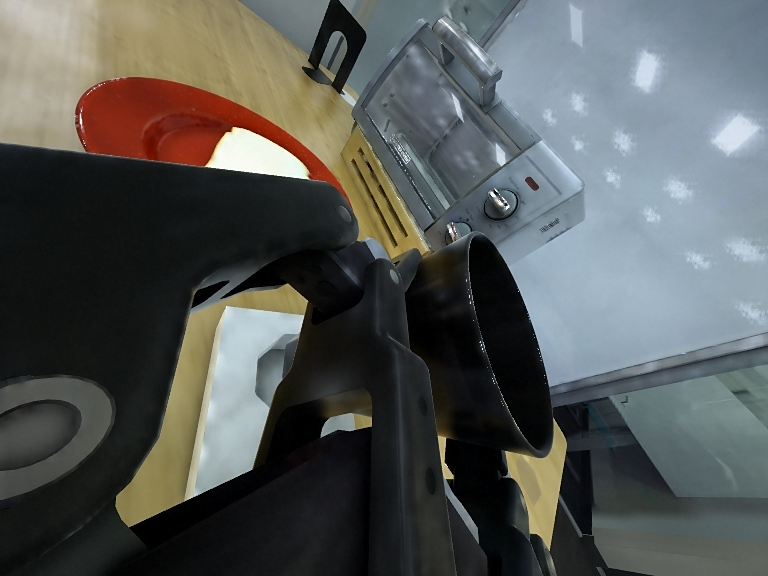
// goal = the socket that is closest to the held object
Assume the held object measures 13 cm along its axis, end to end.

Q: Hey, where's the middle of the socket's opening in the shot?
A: [300, 372]
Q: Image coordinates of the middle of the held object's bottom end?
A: [317, 362]
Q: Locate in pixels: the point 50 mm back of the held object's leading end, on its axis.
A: [365, 353]
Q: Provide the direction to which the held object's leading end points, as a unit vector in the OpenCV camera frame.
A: [-0.74, 0.29, 0.61]
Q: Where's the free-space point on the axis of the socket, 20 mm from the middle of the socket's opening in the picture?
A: [312, 363]
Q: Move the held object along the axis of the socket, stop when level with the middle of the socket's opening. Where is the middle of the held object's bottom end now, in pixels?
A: [312, 365]
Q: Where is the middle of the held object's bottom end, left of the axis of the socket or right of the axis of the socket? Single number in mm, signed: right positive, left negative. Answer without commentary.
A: 7
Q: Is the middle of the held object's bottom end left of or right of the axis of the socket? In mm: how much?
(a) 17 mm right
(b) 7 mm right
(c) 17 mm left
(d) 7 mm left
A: b
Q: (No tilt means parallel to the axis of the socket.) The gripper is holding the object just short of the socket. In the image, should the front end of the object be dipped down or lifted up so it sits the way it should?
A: down
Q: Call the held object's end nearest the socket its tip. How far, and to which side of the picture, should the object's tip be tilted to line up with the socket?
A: 10° to the right
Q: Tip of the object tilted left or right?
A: Left
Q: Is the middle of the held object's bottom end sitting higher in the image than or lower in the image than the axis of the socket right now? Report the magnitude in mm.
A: higher, 6 mm
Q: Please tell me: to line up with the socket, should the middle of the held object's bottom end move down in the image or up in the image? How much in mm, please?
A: down, 6 mm
